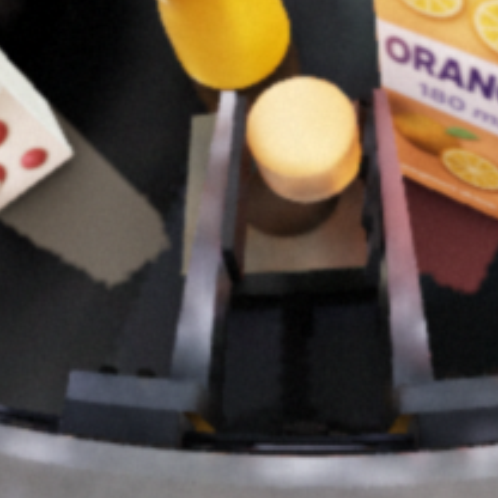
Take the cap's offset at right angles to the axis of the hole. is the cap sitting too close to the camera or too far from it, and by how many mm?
too far from the camera, 1.9 mm
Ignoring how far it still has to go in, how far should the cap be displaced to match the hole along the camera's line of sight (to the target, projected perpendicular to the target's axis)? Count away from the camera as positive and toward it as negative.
-1.9 mm
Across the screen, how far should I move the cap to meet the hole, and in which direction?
9.8 mm to the left
